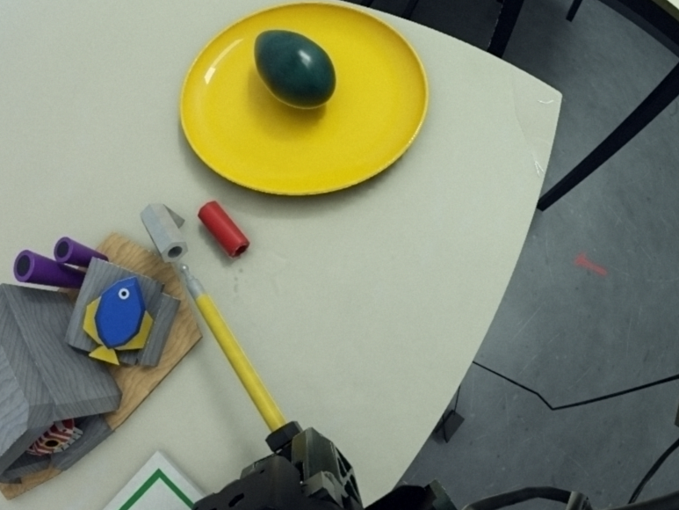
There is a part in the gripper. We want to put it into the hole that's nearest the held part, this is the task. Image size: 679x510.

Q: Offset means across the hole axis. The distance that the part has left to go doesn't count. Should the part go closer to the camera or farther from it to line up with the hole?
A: Closer
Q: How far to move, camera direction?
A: 2 mm toward the camera.
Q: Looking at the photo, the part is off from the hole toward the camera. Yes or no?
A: No
